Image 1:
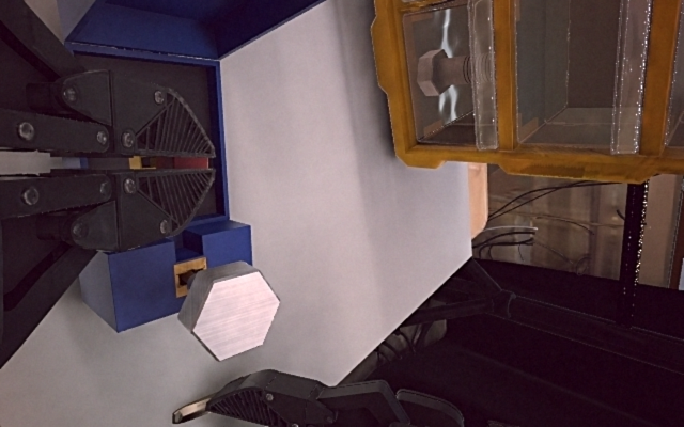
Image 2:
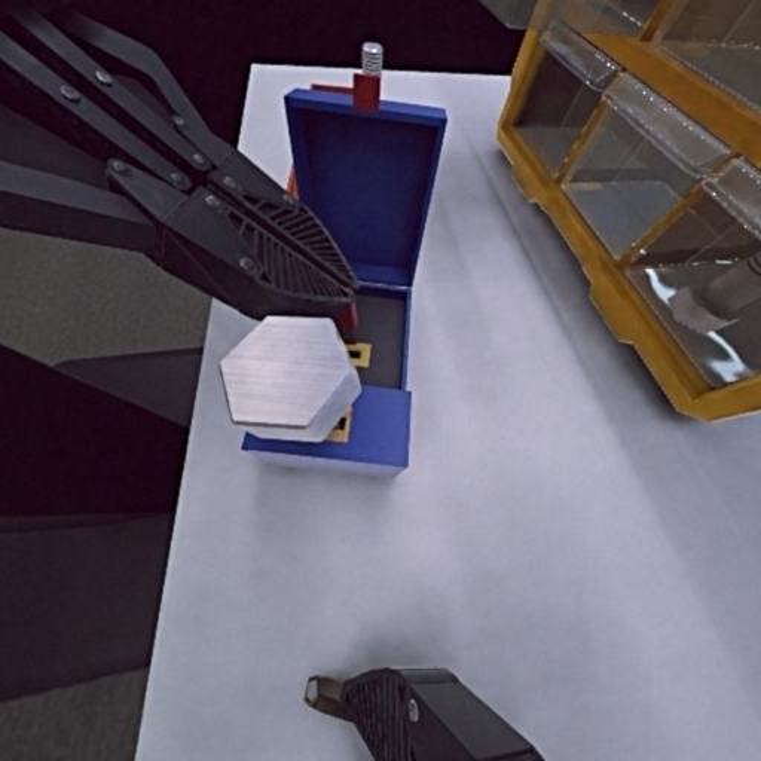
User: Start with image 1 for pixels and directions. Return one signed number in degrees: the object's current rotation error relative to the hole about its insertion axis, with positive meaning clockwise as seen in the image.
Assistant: 5
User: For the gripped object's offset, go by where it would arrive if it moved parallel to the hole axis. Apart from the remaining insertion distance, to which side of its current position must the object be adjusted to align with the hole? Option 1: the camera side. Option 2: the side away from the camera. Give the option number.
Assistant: 2
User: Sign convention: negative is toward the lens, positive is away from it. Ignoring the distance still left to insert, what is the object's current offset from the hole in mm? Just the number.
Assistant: -1.7
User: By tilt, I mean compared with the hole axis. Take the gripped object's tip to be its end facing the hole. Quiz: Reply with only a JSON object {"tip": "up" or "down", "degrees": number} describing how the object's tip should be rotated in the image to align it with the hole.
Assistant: {"tip": "up", "degrees": 2}
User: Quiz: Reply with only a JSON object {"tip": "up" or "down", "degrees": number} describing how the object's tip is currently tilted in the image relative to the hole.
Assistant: {"tip": "down", "degrees": 2}
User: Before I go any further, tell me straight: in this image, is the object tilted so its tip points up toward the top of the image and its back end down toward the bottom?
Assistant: No
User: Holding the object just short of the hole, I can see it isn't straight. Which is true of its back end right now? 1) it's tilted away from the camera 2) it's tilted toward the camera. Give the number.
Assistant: 2
